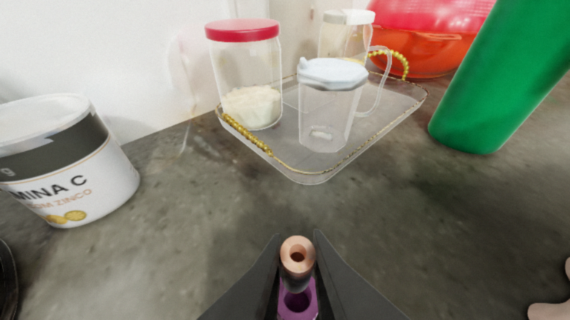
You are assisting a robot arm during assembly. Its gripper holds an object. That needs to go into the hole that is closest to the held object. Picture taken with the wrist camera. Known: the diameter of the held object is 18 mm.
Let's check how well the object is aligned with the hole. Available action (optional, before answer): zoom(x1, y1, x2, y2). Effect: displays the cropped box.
zoom(240, 190, 370, 320)
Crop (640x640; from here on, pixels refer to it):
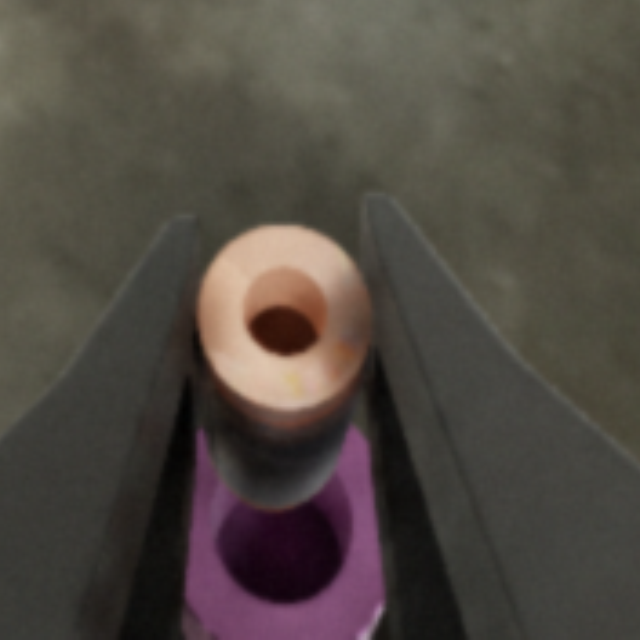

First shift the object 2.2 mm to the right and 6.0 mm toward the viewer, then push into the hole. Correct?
No. Swing the object's back end 7.0° away from the viewer, pivoting on its lower end. Then make that move, and guide it straight in.
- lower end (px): x=271, y=440
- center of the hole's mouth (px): x=281, y=517
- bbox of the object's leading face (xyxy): [212, 375, 331, 511]
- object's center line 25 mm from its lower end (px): x=276, y=395
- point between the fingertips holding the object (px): x=280, y=249
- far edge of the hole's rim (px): x=287, y=439
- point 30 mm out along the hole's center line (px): x=288, y=442
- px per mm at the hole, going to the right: 7.2

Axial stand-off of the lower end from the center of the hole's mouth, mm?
Unclear from nearly end-on: roughly 0 to 16 mm. A look from the side would settle it.
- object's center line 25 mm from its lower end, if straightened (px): x=276, y=368
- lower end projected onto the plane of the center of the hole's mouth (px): x=269, y=467
